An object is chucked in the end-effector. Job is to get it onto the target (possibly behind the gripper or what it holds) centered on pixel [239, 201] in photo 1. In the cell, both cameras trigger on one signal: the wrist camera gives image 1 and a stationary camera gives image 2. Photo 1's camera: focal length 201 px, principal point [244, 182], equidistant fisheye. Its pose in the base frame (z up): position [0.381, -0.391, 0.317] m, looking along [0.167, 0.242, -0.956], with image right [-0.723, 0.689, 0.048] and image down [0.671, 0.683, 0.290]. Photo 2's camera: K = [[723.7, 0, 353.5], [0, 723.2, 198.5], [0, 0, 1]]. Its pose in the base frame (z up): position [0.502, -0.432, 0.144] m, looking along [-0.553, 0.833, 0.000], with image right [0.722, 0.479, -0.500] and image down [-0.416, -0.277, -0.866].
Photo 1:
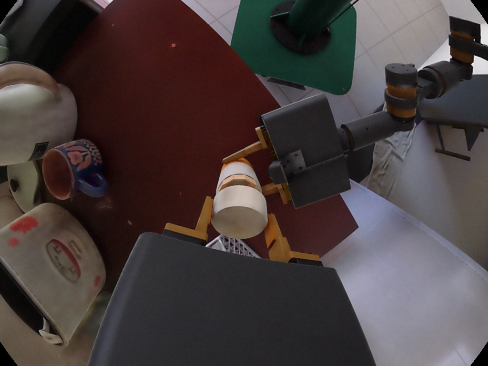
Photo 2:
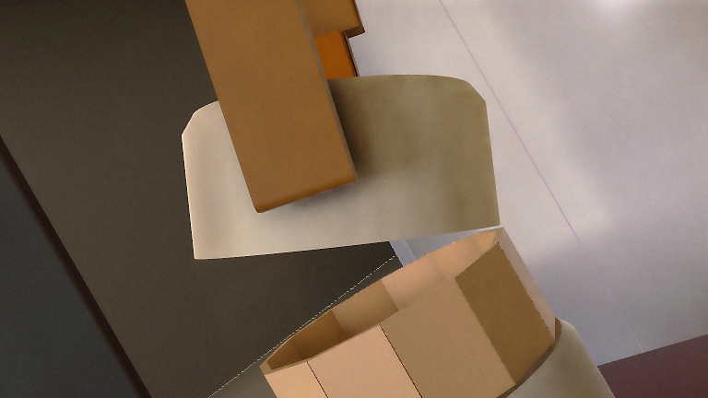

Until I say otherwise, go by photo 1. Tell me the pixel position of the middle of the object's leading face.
[239, 205]

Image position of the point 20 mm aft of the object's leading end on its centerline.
[239, 221]

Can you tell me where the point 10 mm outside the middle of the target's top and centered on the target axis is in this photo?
[239, 204]

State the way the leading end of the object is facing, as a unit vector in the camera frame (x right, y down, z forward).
[0.02, -0.65, 0.76]

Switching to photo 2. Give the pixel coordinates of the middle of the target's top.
[380, 297]

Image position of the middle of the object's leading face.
[347, 241]

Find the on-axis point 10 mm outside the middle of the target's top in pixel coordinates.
[350, 246]

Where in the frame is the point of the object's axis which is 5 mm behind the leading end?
[344, 212]

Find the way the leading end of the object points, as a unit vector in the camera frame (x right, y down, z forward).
[0.11, 0.99, -0.03]

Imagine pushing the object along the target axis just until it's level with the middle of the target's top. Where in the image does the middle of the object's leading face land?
[380, 297]

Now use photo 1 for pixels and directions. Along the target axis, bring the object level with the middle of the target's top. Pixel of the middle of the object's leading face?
[239, 201]

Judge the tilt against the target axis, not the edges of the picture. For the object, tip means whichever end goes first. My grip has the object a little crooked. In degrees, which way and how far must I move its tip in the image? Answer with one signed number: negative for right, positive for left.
5°

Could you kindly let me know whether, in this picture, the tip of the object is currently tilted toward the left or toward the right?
The tip is tilted toward the right.

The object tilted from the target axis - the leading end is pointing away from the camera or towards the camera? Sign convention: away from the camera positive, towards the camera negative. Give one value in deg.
-23

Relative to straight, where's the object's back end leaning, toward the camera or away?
It's leaning away from the camera.
